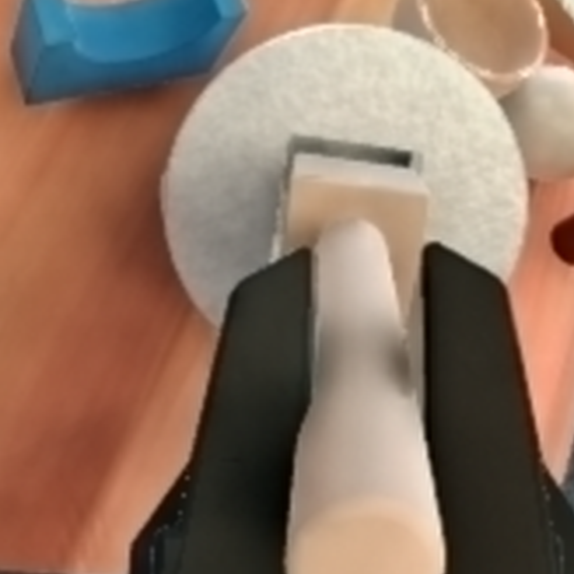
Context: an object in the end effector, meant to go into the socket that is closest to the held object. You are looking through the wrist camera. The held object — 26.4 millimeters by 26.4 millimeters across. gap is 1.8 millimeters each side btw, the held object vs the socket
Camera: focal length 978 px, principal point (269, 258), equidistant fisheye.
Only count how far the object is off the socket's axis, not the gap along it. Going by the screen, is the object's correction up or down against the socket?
The correction is up on the screen.

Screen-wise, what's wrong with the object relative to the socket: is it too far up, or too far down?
It's too far down on the screen.

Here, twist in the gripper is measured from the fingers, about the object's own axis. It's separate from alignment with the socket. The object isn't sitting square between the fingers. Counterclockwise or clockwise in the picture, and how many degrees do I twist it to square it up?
Counterclockwise, 8°
